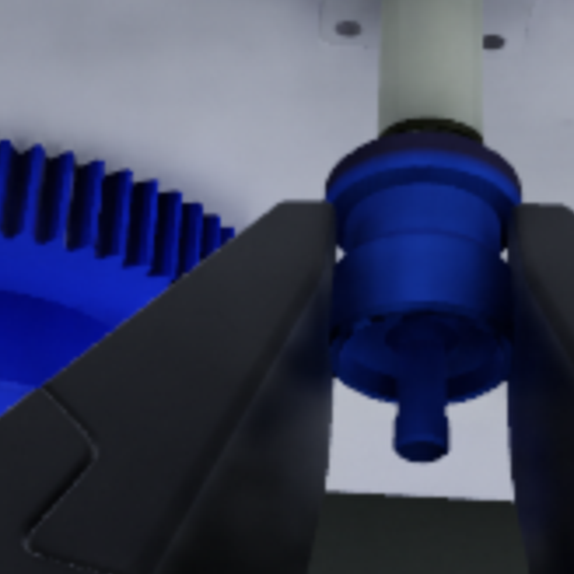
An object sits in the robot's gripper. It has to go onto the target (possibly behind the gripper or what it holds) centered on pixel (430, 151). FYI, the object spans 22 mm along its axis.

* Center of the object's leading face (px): (423, 188)
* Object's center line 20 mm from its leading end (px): (420, 422)
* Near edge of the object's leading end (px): (423, 123)
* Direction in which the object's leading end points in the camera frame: [0.02, -0.79, 0.61]
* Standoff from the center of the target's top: 5.4 mm
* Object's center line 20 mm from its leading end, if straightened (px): (421, 444)
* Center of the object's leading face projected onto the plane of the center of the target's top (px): (423, 126)
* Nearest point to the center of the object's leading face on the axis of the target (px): (429, 211)
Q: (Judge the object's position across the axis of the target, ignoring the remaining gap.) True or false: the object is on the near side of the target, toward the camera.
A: True
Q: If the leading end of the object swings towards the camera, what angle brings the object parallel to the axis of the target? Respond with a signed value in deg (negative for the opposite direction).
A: 10
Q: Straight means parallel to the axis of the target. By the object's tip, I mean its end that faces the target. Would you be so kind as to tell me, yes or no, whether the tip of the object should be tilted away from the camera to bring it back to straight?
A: No
